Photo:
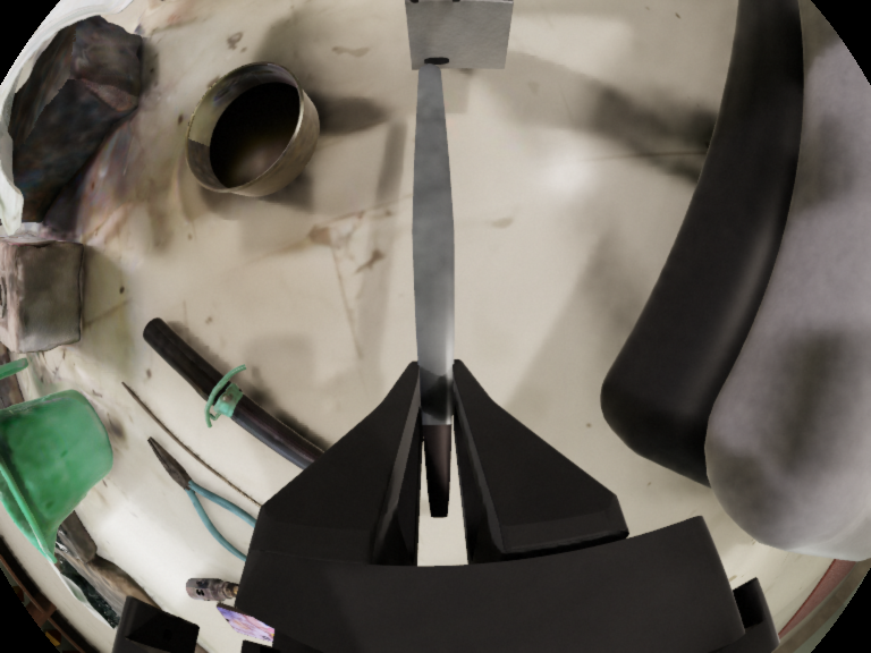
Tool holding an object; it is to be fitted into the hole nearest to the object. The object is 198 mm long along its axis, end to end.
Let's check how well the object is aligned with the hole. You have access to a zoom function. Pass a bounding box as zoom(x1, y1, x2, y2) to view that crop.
zoom(380, 40, 500, 160)
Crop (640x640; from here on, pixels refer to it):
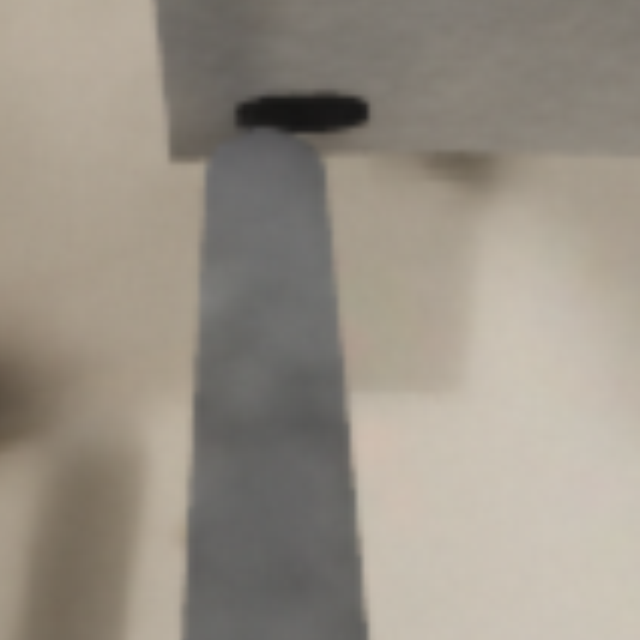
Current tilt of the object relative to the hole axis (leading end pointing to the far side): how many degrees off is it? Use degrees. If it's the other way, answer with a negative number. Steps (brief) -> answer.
If it were straight, the object would be seen about 33° from end-on
It's seen about 35° from end-on
Its back end leans 35 - 33 = 2° to the far side, so its leading end points to the near side
=> -2
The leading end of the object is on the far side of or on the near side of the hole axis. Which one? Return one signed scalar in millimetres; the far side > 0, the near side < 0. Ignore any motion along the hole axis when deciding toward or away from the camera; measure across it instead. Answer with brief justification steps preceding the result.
Leading end at (264, 141), hole at (302, 113)
Gap along the axis ≈ 1.0 mm
Pushed straight in, it lands at (264, 136)
Its miss has a component of 21.1 px to the far side
Scale that way ≈ 7.93 px/mm
Offset = 21.1 / 7.93 = 2.7 mm
=> 2.7
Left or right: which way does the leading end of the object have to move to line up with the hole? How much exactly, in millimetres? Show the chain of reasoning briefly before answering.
Leading end at (264, 141), hole at (302, 113)
Gap along the axis ≈ 1.0 mm
Pushed straight in, it lands at (264, 136)
Its miss has a component of 39.2 px left
Scale that way ≈ 10.39 px/mm
Offset = 39.2 / 10.39 = 3.8 mm
=> 3.8 mm right
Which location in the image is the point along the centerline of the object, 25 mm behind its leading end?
(268, 293)
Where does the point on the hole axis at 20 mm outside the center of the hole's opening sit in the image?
(309, 223)
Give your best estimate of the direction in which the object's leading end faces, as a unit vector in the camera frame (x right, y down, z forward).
[-0.02, -0.98, 0.19]
